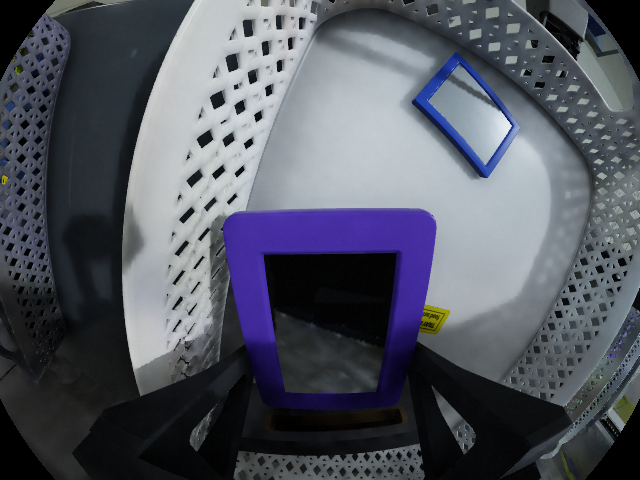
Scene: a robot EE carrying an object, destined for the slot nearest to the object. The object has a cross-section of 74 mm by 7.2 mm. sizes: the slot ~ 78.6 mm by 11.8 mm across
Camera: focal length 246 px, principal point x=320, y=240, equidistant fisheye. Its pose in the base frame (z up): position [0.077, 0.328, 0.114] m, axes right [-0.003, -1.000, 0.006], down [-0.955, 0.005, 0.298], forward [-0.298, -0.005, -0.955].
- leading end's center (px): x=330, y=405
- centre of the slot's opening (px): x=336, y=422
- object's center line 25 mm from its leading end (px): x=330, y=378
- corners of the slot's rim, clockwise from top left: x=271, y=414, x=399, y=407, x=403, y=422, x=269, y=430
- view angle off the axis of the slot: 30°
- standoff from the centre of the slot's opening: 17 mm
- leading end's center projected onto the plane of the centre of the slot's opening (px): x=331, y=420
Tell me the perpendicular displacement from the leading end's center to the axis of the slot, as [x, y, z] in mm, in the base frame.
[0.1, -3.1, 1.9]
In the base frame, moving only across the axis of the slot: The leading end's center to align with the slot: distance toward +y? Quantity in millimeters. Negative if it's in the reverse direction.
-3
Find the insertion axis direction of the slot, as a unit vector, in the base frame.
[-1.00, -0.04, 0.00]
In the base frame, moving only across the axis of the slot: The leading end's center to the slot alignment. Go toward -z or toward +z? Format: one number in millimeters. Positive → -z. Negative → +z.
-2
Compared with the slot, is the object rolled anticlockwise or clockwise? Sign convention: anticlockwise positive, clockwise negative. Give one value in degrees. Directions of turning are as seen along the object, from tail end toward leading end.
-2
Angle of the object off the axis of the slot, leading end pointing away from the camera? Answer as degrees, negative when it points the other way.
1
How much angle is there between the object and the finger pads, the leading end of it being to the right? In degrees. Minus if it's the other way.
1
